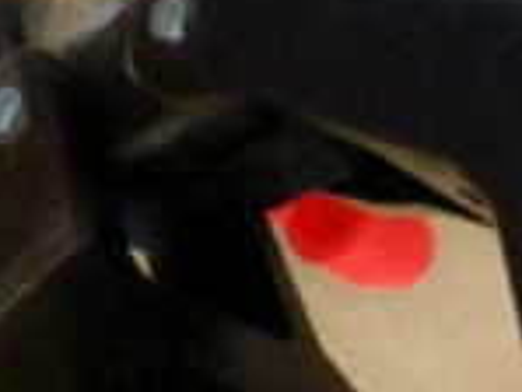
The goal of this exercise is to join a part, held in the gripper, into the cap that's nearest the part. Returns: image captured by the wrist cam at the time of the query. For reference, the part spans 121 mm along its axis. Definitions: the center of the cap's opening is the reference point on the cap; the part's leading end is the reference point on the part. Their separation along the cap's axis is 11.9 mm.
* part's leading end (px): [277, 208]
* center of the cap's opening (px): [327, 204]
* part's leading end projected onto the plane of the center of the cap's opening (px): [330, 239]
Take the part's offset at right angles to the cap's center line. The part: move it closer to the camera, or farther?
Farther
